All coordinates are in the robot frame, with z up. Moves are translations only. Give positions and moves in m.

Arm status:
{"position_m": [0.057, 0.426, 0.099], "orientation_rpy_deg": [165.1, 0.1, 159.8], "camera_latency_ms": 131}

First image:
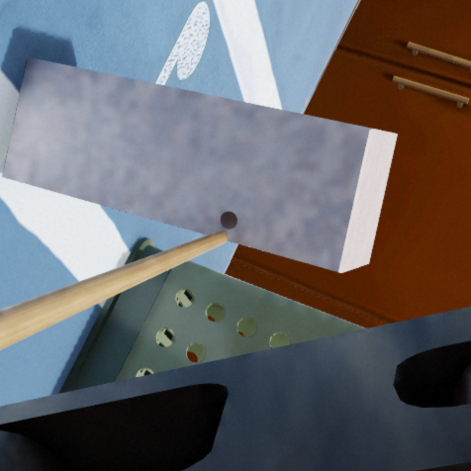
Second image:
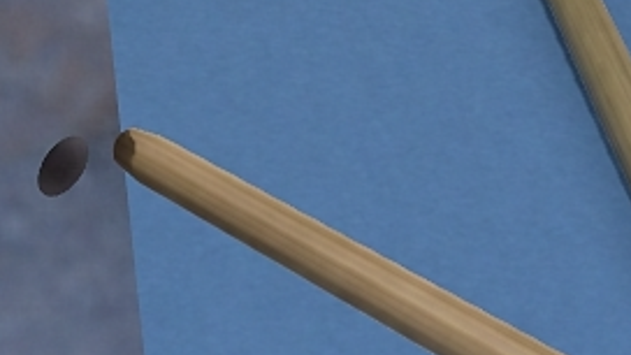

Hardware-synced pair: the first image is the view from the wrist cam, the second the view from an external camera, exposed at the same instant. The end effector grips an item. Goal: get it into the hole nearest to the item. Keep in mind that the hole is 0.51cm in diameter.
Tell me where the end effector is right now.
[0.057, 0.426, 0.099]
